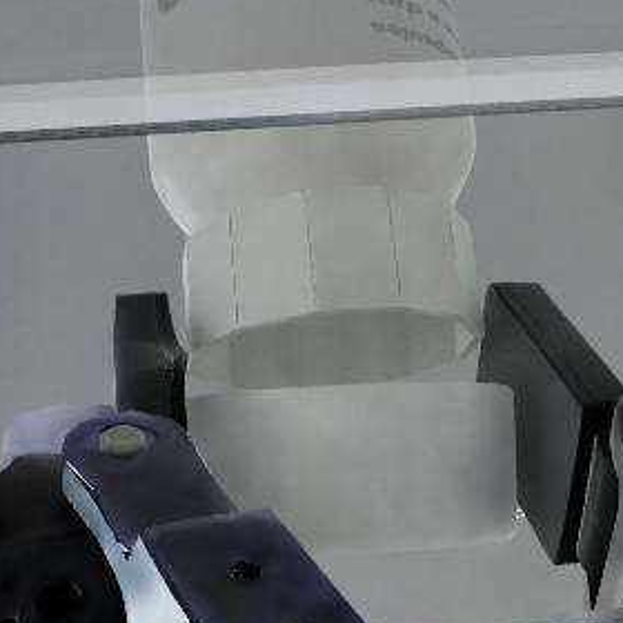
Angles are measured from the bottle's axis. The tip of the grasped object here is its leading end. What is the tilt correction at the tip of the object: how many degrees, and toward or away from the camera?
9.4° away from the camera
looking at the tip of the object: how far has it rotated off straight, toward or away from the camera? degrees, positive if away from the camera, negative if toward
-9.4°
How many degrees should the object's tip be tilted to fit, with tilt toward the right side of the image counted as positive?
-3.0°
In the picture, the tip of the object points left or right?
right
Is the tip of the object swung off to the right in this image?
Yes.
